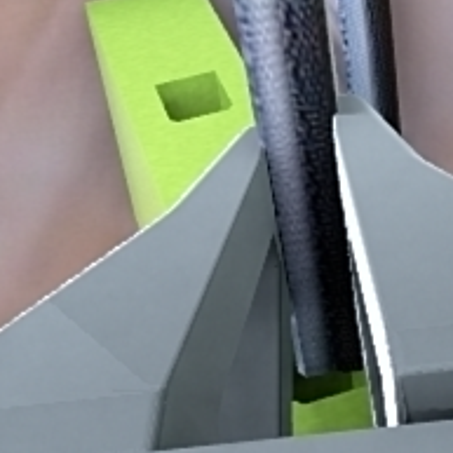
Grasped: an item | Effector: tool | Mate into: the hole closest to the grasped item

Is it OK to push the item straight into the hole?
No. Roll the item 16° anticlockwise, as seen from its tail end. Move the item 1.8 mm to the left and 1.5 mm toward the viewer. Then guide it straight in.
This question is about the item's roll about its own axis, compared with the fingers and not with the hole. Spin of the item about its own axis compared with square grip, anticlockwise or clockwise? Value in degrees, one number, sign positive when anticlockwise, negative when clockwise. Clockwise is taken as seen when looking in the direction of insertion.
0
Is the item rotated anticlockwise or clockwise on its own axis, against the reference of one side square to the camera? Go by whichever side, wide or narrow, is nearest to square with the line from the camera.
clockwise
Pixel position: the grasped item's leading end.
[332, 342]
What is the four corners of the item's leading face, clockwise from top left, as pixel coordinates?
[297, 316], [365, 310], [369, 370], [298, 377]
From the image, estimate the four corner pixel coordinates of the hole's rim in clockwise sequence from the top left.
[264, 337], [344, 314], [380, 381], [295, 407]
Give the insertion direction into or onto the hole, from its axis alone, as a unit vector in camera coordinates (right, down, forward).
[0.08, 0.79, 0.60]
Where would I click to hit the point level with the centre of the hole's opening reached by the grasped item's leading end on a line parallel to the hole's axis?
[333, 349]
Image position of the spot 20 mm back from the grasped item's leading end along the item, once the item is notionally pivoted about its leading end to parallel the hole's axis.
[316, 222]
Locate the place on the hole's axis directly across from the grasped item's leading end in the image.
[320, 352]
